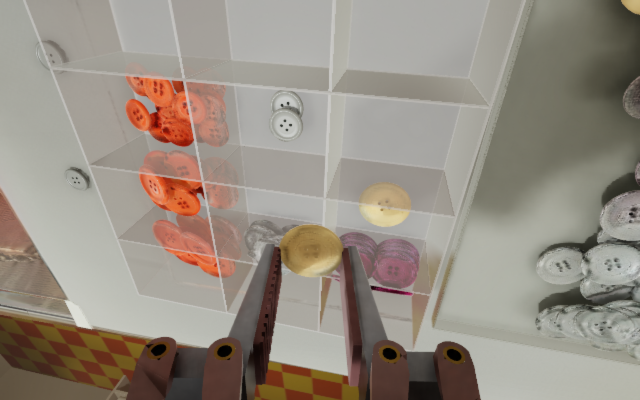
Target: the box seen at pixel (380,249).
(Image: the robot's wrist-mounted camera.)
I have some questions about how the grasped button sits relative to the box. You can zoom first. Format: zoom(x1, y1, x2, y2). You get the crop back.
zoom(70, 10, 460, 400)
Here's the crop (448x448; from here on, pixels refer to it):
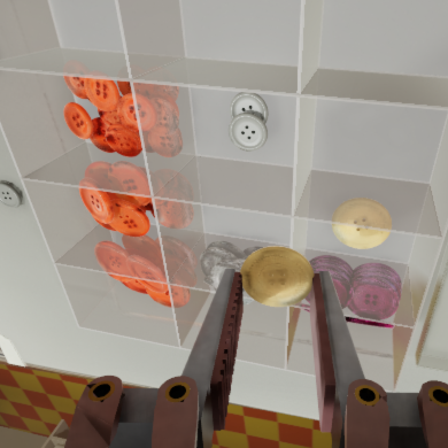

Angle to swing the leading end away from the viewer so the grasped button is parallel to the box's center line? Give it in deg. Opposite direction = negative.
-4

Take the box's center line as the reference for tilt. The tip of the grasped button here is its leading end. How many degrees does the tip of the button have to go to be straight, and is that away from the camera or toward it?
4°, toward the camera

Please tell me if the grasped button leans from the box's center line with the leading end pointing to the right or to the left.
Left

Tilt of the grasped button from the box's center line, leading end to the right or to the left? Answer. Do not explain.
Left

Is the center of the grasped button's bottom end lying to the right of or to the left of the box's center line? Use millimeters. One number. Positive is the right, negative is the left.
-31.7

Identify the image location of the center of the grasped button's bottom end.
[277, 275]

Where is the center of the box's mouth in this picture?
[357, 275]

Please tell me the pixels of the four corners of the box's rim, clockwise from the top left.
[293, 218], [441, 239], [413, 326], [289, 304]

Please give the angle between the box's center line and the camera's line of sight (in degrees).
40°

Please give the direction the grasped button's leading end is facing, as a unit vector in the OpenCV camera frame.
[0.05, -0.49, 0.87]

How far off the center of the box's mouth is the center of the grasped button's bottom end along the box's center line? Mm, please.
7.6 mm

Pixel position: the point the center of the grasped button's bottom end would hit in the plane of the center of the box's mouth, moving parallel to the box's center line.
[281, 263]
